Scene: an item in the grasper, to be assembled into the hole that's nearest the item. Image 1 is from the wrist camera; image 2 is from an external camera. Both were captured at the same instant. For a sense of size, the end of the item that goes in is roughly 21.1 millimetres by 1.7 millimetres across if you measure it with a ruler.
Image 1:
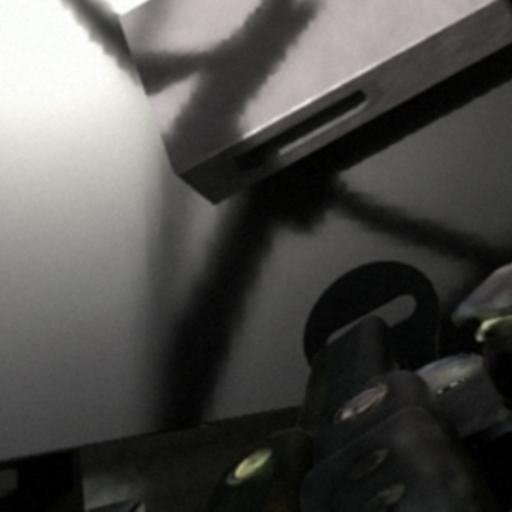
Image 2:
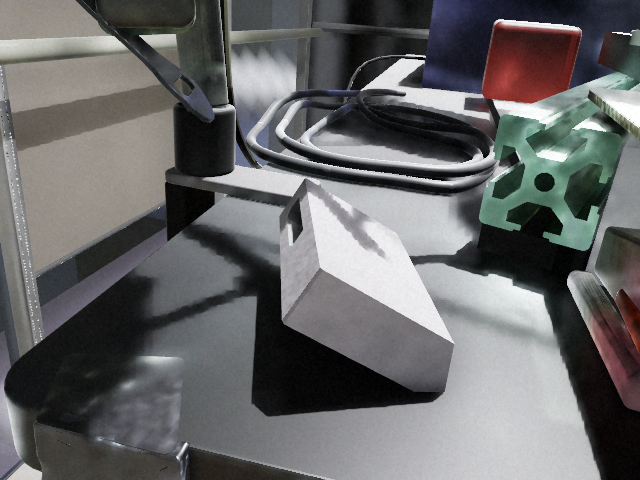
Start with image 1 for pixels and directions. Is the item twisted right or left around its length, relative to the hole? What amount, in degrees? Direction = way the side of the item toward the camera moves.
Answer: Right, 2°

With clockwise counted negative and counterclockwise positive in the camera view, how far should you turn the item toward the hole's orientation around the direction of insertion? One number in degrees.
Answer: +2°

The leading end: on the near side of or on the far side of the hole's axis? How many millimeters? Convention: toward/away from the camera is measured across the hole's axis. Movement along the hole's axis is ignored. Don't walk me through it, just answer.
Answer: Near side, 13 mm

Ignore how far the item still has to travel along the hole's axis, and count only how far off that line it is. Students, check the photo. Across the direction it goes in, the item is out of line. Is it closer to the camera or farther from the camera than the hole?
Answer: Closer

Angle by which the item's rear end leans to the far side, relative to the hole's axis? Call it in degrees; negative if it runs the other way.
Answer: -15

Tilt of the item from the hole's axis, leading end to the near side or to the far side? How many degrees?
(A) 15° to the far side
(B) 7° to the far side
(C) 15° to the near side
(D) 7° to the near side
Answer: A
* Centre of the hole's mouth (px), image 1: (301, 132)
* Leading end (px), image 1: (350, 271)
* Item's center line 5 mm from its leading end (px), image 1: (360, 296)
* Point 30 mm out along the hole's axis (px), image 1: (365, 280)
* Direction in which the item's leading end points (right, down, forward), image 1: [-0.32, -0.59, 0.74]
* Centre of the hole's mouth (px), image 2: (294, 221)
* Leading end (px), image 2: (213, 119)
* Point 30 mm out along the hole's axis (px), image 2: (199, 166)
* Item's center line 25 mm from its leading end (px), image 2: (138, 42)
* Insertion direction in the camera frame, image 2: [0.83, 0.48, 0.28]
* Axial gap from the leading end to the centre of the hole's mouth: 33 mm
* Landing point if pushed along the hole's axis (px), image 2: (320, 185)
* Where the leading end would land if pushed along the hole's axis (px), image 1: (277, 100)

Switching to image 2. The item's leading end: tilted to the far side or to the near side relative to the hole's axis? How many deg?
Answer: Far side, 6°

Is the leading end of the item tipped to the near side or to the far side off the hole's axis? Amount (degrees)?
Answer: Far side, 6°

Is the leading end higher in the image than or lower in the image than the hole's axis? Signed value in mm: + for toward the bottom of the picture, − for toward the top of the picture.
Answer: -12

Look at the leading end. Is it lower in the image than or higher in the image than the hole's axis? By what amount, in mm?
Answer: Higher, 12 mm
